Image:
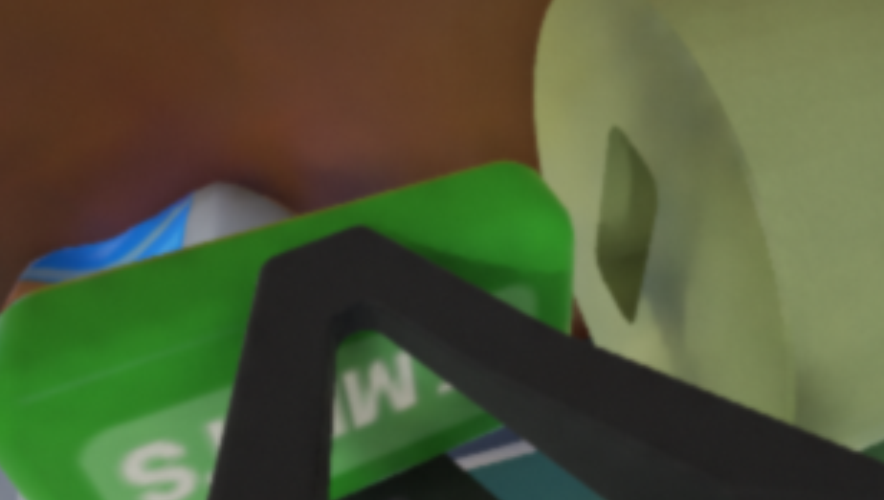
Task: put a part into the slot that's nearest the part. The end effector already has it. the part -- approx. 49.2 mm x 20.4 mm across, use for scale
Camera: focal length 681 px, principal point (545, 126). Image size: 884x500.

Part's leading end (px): (556, 279)
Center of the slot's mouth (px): (622, 230)
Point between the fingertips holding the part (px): (338, 350)
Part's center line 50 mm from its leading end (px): (266, 383)
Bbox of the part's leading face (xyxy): [534, 158, 584, 390]
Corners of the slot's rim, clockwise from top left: (610, 114), (661, 185), (632, 333), (593, 263)
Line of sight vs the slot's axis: 69°
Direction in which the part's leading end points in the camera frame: [0.90, -0.24, 0.38]
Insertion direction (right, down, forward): [0.93, -0.23, 0.29]
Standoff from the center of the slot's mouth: 24.0 mm
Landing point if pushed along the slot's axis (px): (672, 242)
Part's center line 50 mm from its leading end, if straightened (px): (266, 370)
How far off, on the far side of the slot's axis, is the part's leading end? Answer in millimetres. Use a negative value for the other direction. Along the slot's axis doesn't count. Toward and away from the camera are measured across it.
-23.5
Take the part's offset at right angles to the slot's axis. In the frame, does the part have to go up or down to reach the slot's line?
It has to go up in the frame.
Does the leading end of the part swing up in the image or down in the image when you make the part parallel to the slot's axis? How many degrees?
Down, 2°
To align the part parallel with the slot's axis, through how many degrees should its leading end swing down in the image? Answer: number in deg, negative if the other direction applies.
2
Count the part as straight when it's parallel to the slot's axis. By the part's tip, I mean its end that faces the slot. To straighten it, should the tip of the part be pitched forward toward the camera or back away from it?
The tip should be pitched forward toward the camera.
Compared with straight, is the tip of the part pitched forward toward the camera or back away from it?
The tip is pitched back away from the camera.
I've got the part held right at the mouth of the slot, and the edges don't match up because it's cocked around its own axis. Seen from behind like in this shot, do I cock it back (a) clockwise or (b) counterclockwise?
a
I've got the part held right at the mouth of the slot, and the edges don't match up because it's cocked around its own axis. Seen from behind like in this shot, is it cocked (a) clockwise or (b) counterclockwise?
b
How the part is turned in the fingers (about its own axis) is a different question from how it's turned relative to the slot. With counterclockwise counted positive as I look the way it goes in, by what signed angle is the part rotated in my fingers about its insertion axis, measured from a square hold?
7°
